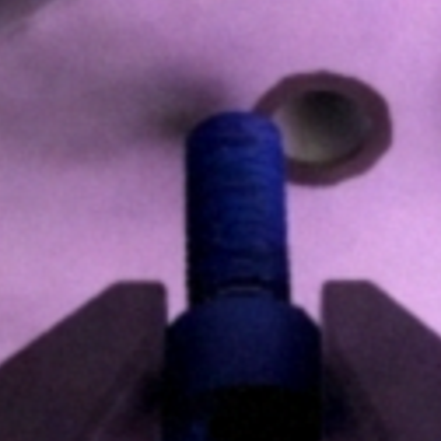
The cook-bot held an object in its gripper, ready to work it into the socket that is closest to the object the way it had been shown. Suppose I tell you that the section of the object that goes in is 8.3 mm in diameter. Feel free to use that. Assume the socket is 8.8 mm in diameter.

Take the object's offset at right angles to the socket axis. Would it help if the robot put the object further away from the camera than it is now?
Yes
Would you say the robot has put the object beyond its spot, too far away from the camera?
No
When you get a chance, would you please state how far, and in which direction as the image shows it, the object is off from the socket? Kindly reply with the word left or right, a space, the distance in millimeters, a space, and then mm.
left 7 mm
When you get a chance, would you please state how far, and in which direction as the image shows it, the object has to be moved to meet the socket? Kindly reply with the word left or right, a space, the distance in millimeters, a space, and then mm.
right 7 mm
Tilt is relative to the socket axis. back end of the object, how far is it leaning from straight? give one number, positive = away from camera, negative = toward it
+8°
